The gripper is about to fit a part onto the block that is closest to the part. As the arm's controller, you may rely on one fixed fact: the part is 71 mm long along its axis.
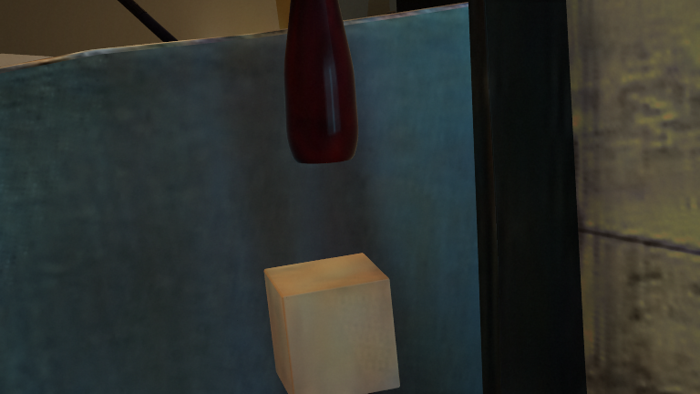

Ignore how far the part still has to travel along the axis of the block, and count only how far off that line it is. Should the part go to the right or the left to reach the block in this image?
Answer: The left
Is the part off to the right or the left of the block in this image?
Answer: The right
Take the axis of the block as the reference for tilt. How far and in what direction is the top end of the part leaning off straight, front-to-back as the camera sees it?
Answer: 4.4° away from the camera
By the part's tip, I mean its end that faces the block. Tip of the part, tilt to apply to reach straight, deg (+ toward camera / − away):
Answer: -4.4°
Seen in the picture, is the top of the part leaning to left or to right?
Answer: right
